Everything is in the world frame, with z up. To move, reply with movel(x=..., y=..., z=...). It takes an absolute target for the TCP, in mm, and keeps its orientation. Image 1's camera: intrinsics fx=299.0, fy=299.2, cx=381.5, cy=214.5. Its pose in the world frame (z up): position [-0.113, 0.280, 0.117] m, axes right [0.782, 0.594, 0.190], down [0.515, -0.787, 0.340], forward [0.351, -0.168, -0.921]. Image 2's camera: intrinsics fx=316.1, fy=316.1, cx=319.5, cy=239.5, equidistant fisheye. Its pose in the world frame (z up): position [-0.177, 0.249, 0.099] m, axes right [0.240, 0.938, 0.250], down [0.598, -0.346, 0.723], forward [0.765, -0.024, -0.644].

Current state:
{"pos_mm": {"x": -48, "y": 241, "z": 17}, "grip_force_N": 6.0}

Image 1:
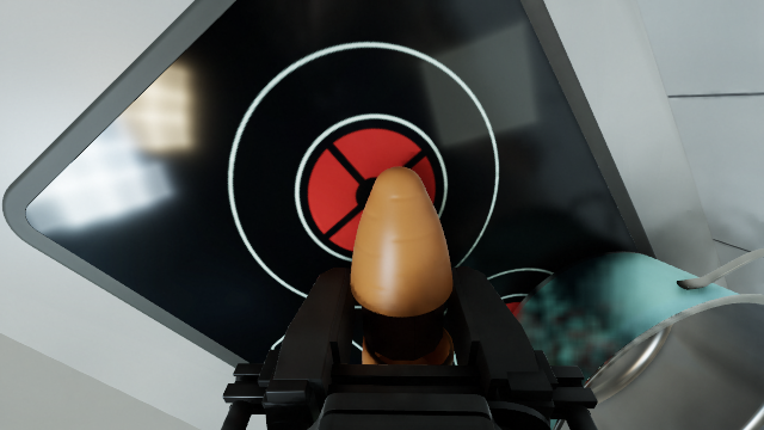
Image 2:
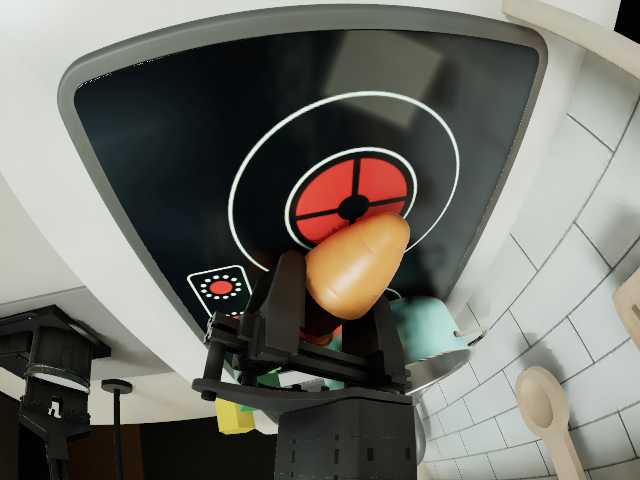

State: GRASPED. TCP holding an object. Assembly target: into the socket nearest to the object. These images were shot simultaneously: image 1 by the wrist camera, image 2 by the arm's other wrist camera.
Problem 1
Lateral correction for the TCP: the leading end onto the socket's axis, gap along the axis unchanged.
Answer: movel(x=-46, y=242, z=17)
